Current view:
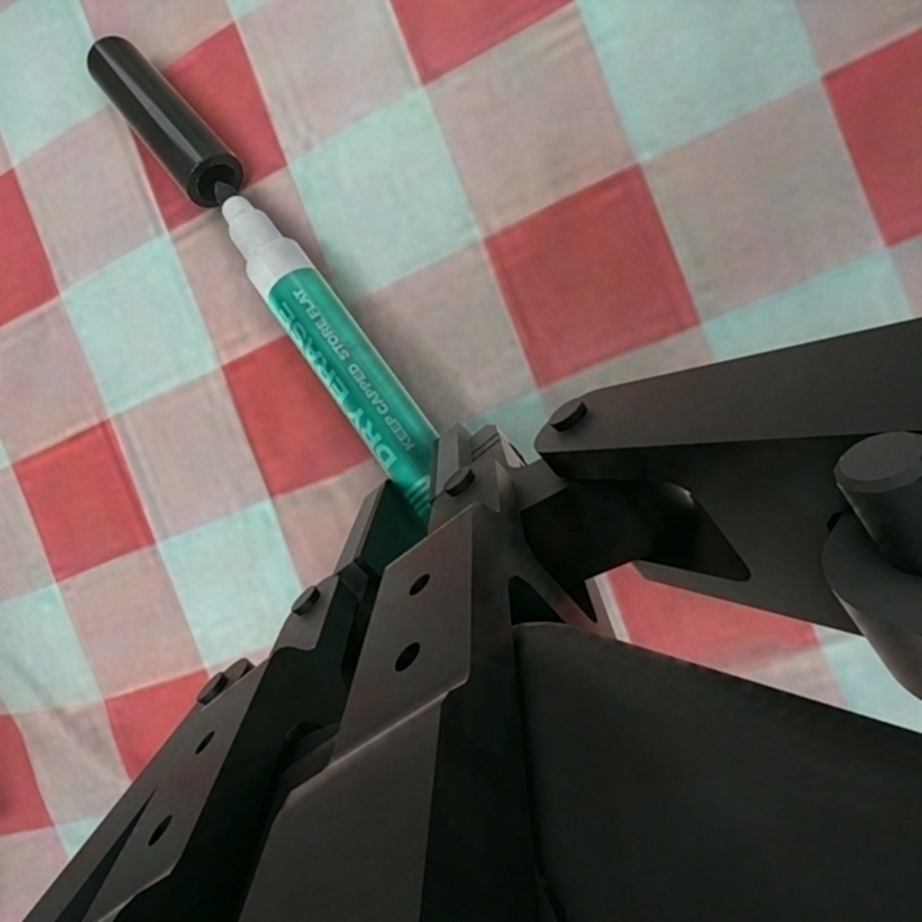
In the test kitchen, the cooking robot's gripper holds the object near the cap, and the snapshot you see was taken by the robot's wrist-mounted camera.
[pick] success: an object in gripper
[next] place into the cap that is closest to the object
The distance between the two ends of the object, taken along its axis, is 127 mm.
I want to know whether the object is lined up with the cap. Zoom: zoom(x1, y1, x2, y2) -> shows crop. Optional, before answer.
zoom(150, 130, 300, 280)
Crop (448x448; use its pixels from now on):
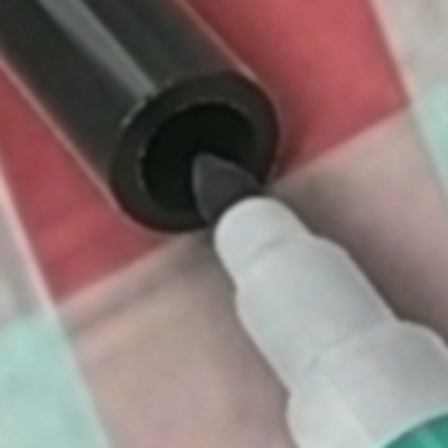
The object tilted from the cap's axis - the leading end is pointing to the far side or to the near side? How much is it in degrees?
far side, 4°
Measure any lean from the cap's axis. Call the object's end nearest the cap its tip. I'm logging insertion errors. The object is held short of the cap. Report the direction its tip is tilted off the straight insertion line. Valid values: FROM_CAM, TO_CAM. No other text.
FROM_CAM
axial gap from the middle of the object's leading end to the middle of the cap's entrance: 1.7 mm
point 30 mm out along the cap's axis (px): (417, 411)
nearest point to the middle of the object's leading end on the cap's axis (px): (211, 172)
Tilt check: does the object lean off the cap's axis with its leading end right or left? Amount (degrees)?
right, 4°
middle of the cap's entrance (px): (199, 158)
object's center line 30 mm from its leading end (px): (391, 422)
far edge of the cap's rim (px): (230, 193)
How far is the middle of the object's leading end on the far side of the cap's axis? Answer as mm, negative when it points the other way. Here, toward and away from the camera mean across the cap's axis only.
-1.8
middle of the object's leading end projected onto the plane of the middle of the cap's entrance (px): (189, 146)
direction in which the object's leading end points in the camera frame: [-0.59, -0.80, 0.14]
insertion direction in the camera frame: [-0.65, -0.76, 0.07]
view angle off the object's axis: 47°
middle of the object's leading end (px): (201, 160)
